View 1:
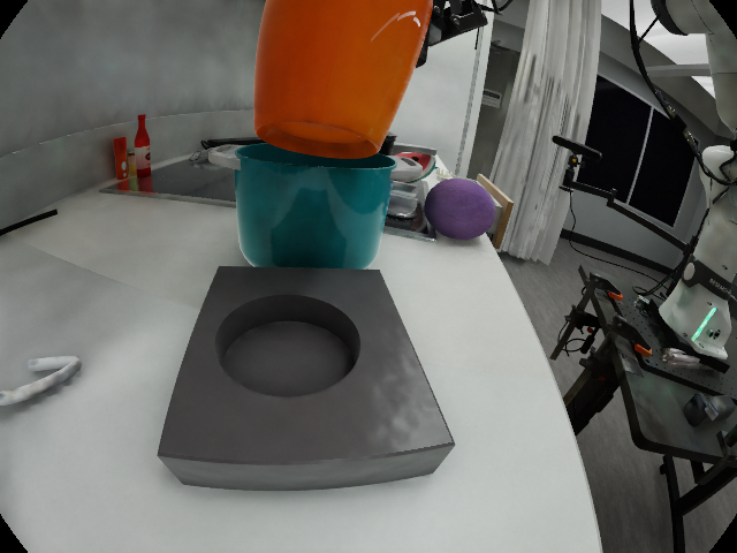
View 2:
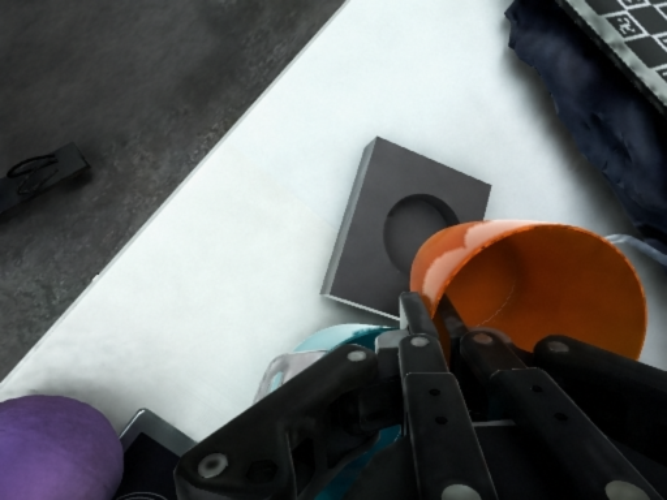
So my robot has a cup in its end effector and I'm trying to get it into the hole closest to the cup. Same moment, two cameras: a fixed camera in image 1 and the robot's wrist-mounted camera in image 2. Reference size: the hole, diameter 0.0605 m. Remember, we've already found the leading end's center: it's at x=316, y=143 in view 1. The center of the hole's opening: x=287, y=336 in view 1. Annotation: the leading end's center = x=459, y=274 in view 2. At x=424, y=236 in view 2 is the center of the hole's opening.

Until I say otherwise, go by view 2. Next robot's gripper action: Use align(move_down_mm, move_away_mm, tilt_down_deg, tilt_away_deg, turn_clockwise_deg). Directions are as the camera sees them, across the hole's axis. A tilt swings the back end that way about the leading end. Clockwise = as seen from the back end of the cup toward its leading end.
align(-25.2, 23.3, -16, 15, 0)
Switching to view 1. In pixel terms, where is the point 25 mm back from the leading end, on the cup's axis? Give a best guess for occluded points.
x=327, y=89
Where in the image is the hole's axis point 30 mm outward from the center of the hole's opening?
x=286, y=273
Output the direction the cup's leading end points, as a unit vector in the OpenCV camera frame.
[-0.16, 0.98, 0.15]
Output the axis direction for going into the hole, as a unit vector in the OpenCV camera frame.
[-0.14, 0.85, 0.50]
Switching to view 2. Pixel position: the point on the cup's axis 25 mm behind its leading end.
x=478, y=288
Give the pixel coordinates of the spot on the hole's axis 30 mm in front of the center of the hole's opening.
x=446, y=230
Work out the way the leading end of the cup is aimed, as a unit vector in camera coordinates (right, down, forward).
[-0.07, -0.22, 0.97]
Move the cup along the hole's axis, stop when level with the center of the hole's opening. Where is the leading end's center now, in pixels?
x=400, y=278
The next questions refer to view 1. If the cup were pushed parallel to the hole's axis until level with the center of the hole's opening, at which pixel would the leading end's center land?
x=306, y=291
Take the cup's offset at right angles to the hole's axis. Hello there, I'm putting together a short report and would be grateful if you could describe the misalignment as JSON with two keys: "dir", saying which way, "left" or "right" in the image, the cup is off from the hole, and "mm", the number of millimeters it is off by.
{"dir": "right", "mm": 8.3}
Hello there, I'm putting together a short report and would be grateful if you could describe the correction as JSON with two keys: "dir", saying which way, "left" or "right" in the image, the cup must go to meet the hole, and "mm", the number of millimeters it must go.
{"dir": "left", "mm": 8.3}
